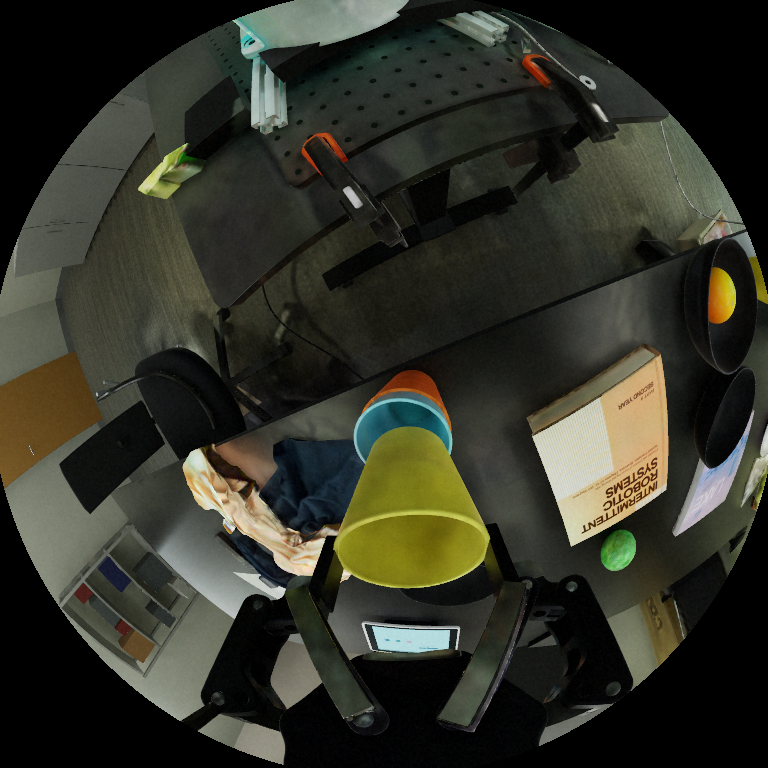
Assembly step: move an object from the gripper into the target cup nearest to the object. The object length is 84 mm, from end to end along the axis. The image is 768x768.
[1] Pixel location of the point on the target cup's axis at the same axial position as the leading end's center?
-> (399, 457)
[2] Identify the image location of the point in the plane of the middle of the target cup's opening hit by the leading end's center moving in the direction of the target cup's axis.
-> (410, 444)
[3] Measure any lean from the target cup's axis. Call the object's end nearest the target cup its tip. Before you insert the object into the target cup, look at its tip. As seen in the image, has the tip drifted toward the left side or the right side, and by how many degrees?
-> The left side, 8.0 degrees
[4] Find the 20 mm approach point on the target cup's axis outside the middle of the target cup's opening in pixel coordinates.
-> (398, 459)
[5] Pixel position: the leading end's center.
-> (408, 457)
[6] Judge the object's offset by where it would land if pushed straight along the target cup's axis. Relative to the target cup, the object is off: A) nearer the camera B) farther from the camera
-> A
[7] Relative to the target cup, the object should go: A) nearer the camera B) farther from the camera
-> B
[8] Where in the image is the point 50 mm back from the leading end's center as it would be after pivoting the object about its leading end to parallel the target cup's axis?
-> (399, 507)
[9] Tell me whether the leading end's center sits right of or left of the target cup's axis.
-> right
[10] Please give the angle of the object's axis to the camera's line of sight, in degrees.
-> 39.1 degrees
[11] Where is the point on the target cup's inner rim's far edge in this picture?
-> (395, 478)
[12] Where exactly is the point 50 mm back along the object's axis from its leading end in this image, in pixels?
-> (410, 509)
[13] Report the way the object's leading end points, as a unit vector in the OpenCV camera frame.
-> [0.04, -0.40, 0.92]
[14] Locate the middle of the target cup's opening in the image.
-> (401, 444)
